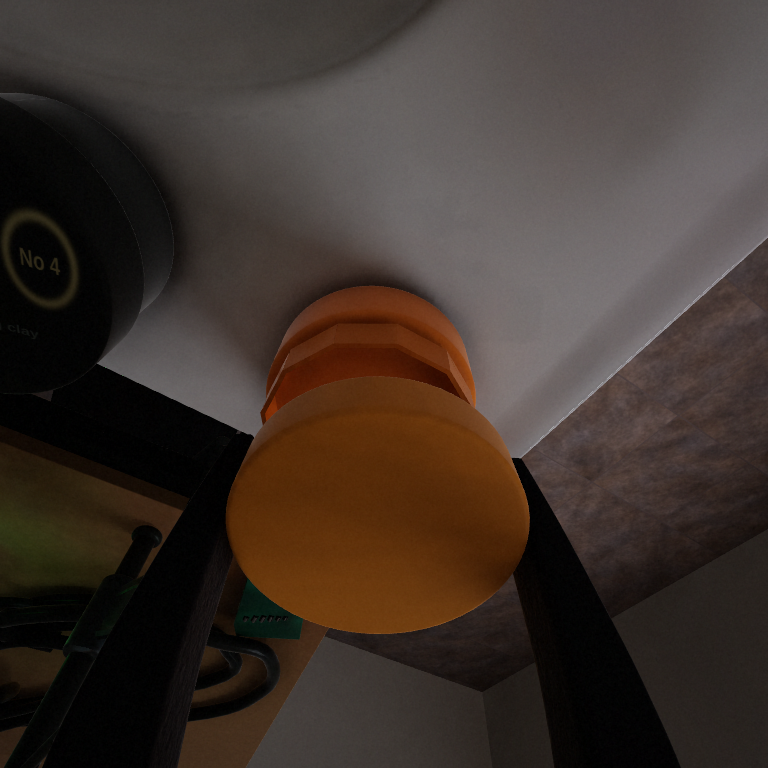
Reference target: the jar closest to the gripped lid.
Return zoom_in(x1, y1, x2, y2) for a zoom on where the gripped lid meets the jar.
zoom_in(260, 270, 640, 650)
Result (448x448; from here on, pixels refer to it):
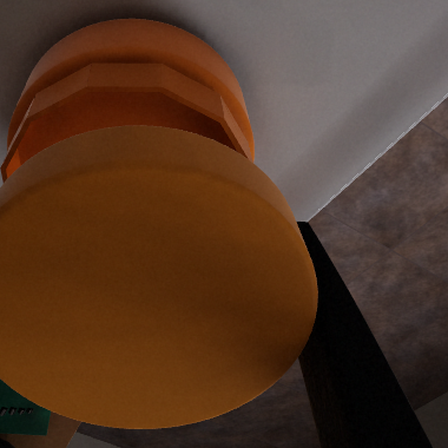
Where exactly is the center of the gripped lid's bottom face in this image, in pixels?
[139, 265]
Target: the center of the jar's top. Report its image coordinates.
[127, 195]
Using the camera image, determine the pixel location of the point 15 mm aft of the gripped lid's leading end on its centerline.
[138, 313]
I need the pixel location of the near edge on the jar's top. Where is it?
[134, 83]
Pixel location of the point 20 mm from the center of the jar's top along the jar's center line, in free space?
[122, 251]
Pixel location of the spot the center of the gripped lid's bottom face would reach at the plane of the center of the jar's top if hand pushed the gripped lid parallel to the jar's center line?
[142, 204]
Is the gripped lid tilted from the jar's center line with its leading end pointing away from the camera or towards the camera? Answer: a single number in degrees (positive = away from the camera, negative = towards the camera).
6
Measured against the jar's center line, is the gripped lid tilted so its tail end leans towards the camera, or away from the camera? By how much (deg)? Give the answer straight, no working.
Towards, 6°
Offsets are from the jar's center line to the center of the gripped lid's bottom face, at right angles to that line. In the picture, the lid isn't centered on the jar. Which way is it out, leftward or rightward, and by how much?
Rightward, 4.2 mm
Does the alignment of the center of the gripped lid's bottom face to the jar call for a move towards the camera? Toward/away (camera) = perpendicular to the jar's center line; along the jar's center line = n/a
Yes
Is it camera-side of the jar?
No.
